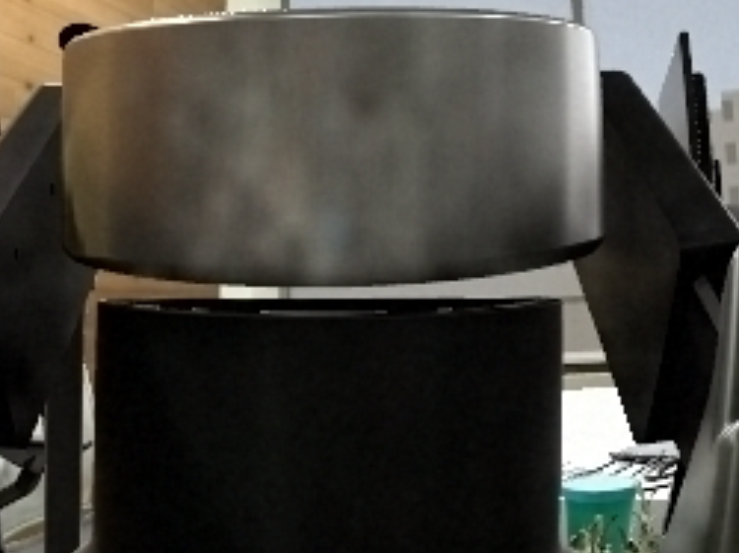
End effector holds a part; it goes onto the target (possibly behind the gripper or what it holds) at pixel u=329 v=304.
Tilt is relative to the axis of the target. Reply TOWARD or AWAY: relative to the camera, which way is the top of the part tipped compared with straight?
TOWARD
